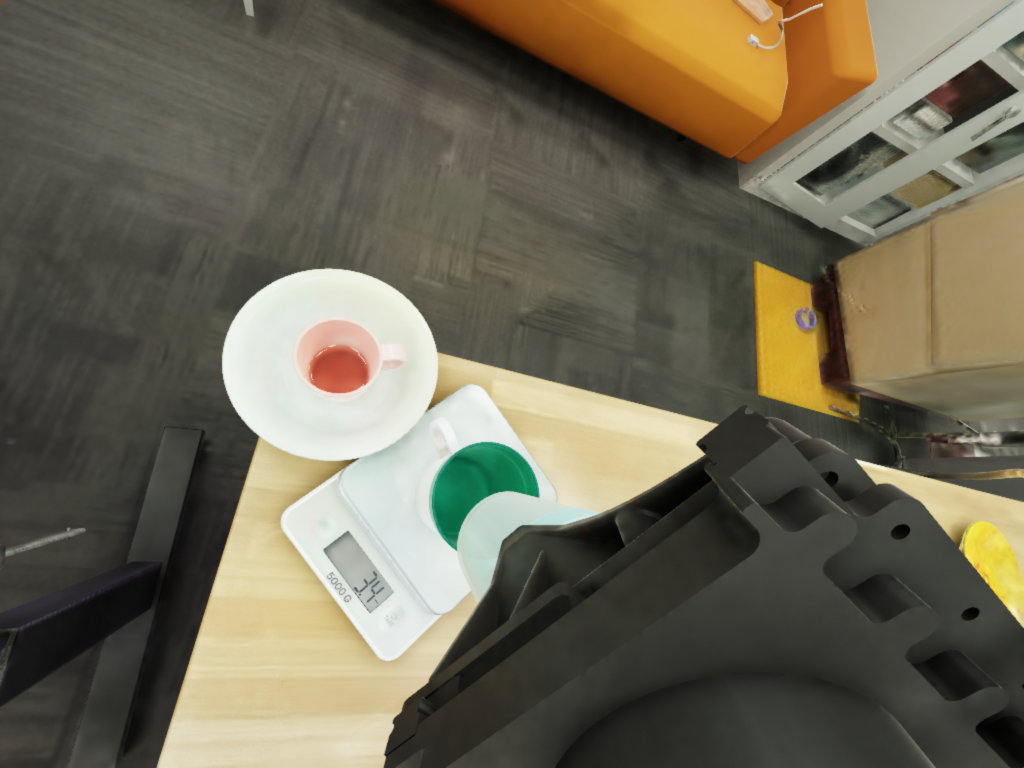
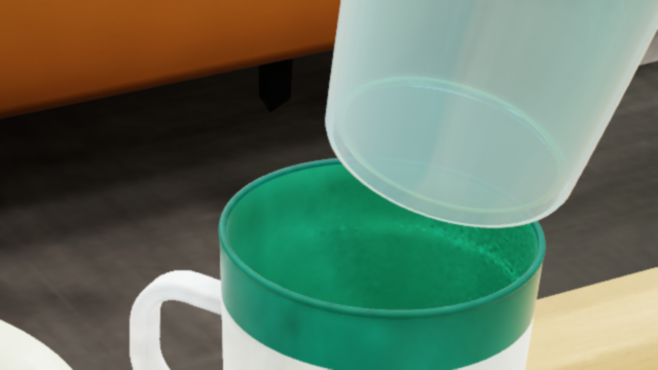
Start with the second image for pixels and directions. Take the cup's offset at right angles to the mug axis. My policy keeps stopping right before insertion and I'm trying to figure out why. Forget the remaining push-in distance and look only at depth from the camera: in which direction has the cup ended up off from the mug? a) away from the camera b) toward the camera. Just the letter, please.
b

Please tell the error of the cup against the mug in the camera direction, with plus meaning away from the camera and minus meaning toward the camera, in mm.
-17 mm

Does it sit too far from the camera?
No.

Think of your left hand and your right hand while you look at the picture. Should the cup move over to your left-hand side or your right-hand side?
It should move over to the left-hand side.

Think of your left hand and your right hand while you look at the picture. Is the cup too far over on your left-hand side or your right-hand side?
It's too far over on the right-hand side.

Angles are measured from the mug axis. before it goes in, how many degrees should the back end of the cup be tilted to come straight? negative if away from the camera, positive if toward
-6°

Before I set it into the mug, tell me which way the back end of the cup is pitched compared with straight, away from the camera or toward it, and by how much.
Toward the camera by 6°

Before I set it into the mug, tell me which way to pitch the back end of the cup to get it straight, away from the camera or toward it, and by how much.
Away from the camera by 6°

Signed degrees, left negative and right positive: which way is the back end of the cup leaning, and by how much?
+12°

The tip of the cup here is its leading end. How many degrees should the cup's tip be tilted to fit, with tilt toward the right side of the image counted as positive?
12°
